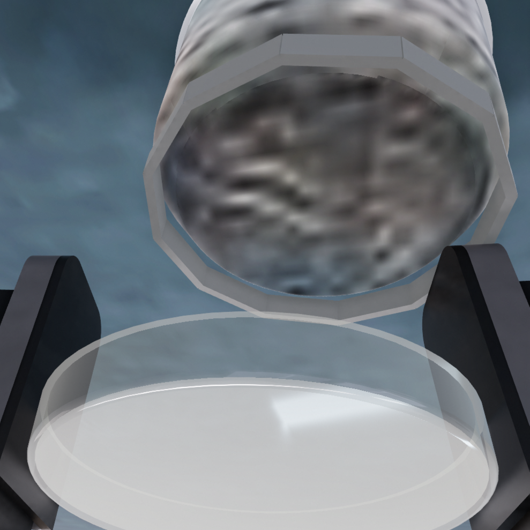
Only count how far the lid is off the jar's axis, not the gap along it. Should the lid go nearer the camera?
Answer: Yes

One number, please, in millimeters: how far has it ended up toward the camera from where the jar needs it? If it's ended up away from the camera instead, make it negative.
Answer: -14.5 mm

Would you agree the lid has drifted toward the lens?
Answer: No

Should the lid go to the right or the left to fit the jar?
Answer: It should go to the right.

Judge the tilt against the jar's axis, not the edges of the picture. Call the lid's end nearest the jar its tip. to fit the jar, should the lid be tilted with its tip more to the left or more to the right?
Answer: right
